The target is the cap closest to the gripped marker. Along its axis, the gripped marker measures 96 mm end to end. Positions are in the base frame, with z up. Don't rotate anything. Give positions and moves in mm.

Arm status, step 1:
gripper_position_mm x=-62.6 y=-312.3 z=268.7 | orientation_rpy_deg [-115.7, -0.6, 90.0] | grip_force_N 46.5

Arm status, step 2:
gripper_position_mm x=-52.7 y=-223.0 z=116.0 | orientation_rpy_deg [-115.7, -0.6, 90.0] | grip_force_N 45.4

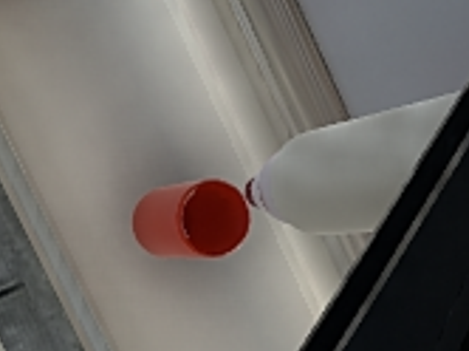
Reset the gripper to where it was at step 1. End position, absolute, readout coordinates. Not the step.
x=-62.6 y=-312.3 z=268.7
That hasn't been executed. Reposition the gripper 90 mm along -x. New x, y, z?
x=-142.7 y=-223.0 z=116.0
